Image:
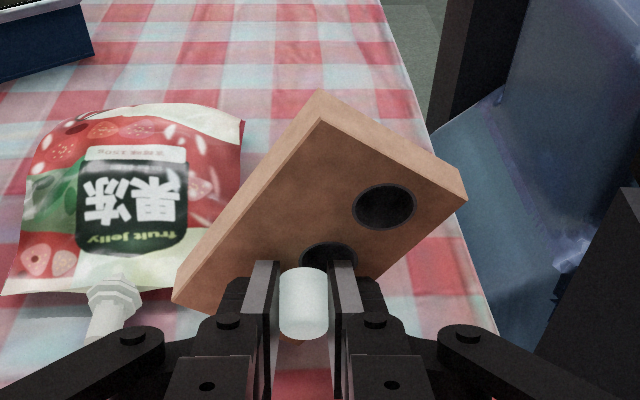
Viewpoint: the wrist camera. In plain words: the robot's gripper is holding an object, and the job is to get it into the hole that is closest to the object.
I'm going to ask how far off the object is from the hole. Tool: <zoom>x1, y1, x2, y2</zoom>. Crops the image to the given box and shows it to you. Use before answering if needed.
<zoom>230, 190, 380, 340</zoom>
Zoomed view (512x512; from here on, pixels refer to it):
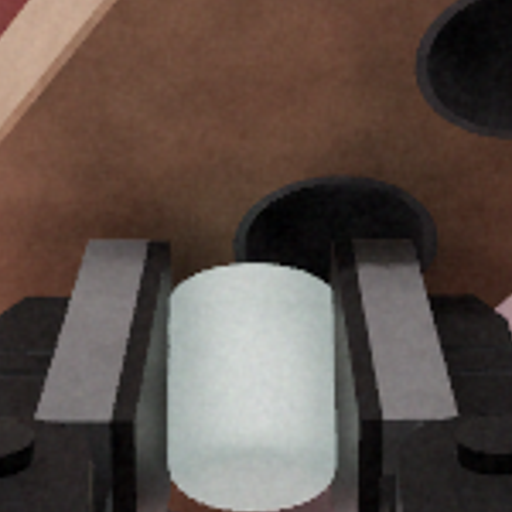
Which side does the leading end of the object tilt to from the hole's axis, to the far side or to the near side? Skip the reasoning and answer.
near side
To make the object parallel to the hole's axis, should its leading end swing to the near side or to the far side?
far side
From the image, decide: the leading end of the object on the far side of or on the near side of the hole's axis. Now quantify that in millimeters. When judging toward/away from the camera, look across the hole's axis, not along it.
2 mm to the far side
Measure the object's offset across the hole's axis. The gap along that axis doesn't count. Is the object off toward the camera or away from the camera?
away from the camera
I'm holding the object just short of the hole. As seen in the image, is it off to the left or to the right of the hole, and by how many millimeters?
To the left, 7 mm
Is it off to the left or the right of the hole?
left
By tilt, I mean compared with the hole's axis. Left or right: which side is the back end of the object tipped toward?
Left
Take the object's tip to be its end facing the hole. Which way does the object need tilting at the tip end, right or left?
Left
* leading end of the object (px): (254, 306)
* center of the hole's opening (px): (335, 245)
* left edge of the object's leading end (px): (167, 307)
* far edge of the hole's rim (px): (336, 303)
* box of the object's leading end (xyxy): [167, 261, 341, 347]
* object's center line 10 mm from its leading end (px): (253, 413)
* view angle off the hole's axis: 49°
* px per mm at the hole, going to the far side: 7.5
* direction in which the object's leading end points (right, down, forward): [-0.01, -0.79, 0.61]
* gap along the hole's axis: 5 mm
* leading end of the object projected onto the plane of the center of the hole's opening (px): (253, 260)
